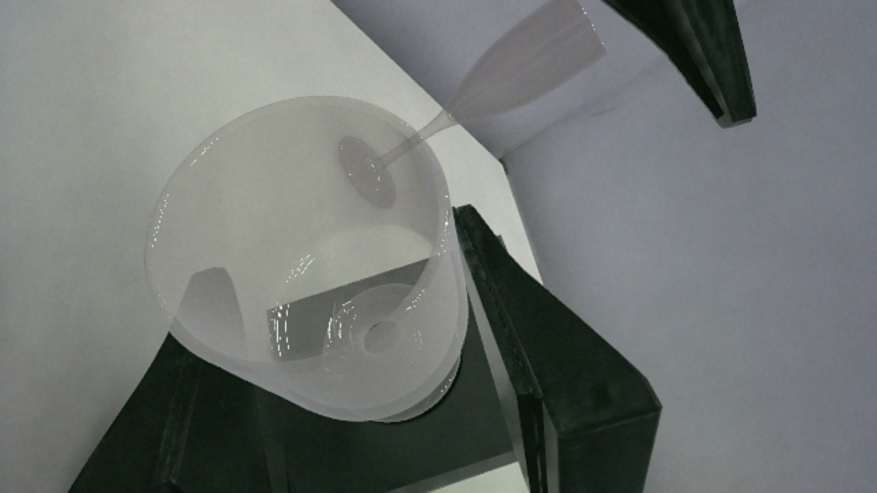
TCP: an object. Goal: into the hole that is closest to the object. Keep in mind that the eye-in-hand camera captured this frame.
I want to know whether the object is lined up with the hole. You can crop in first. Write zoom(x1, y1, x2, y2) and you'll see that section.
zoom(220, 43, 670, 493)
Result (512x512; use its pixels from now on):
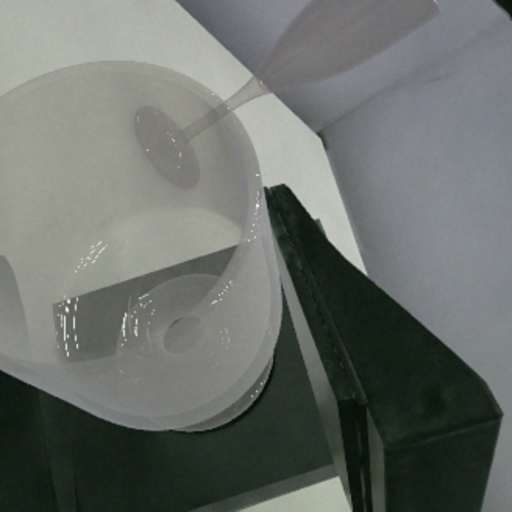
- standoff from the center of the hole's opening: 16.7 mm
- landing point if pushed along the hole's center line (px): [205, 364]

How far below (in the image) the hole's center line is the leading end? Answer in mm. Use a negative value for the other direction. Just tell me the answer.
3.0

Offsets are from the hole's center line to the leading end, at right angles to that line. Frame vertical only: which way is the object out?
Toward the bottom

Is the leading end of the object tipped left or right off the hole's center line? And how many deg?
left, 2 deg
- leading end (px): [195, 350]
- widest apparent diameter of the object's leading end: 159 px
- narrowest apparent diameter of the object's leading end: 148 px

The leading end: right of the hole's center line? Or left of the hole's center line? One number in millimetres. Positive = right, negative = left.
2.0

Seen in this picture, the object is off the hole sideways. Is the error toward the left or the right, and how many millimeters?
Toward the right, 2.0 mm
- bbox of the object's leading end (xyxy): [119, 277, 273, 431]
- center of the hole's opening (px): [200, 356]

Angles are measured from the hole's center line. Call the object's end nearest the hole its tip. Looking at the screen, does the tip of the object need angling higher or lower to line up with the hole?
Lower
